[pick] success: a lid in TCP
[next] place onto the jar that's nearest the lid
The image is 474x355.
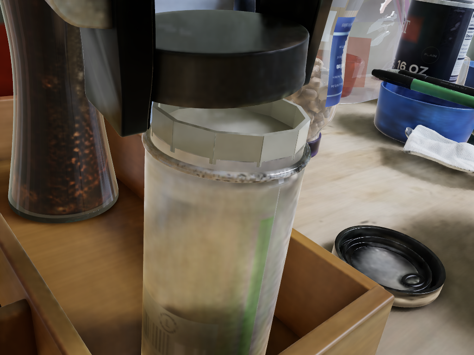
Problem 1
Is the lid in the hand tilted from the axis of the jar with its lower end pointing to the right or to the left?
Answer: right
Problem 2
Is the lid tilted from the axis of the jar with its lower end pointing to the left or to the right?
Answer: right
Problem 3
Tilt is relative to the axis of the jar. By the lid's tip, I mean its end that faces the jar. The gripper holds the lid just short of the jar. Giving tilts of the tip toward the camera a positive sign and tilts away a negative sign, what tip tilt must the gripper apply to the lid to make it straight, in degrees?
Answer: +5°
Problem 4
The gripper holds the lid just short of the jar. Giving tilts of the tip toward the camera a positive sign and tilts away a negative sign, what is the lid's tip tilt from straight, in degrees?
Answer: -5°
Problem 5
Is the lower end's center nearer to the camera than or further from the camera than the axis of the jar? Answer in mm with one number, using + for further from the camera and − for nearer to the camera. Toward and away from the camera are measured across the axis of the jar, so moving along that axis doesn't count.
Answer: 1
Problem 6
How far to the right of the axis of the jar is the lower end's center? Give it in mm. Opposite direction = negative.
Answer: -6
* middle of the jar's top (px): (231, 106)
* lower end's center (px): (212, 73)
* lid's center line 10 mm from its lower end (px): (212, 36)
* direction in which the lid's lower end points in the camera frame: [-0.02, 0.85, 0.53]
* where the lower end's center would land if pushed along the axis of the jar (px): (209, 102)
